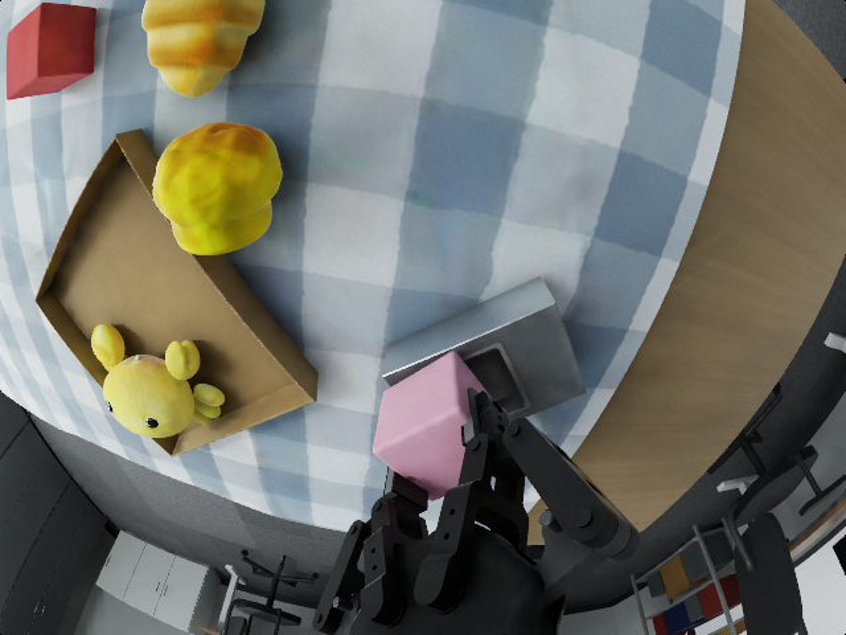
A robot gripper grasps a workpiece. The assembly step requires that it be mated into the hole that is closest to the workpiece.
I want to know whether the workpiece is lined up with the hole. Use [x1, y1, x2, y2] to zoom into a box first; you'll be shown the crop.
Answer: [300, 240, 580, 520]
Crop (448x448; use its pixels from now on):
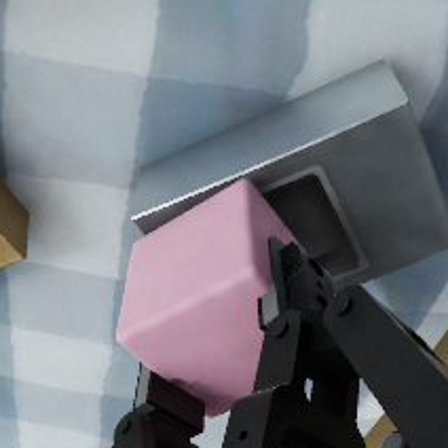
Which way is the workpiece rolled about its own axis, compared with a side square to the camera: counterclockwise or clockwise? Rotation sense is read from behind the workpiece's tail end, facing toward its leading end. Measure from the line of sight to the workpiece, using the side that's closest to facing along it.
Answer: Counterclockwise
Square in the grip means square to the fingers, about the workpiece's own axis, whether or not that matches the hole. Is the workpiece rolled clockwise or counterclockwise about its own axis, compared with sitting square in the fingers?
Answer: Clockwise
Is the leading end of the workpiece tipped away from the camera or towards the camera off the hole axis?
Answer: Away
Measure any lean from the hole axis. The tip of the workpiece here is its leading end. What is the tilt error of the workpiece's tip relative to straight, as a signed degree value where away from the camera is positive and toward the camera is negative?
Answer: +6°
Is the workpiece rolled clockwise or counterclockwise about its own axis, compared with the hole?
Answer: Counterclockwise
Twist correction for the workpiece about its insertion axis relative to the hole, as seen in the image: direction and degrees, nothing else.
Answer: clockwise 8°
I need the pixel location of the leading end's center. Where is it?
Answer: [227, 255]
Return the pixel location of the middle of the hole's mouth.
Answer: [276, 247]
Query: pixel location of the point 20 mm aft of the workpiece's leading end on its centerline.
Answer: [228, 291]
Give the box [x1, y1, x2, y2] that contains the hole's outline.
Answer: [182, 171, 362, 309]
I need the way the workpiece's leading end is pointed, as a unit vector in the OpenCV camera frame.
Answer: [0.03, -0.42, 0.90]
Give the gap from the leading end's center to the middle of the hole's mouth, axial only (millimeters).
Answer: 4
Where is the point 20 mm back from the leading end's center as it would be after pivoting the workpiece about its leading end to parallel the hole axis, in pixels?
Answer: [227, 296]
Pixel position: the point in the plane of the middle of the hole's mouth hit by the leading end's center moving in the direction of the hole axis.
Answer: [226, 248]
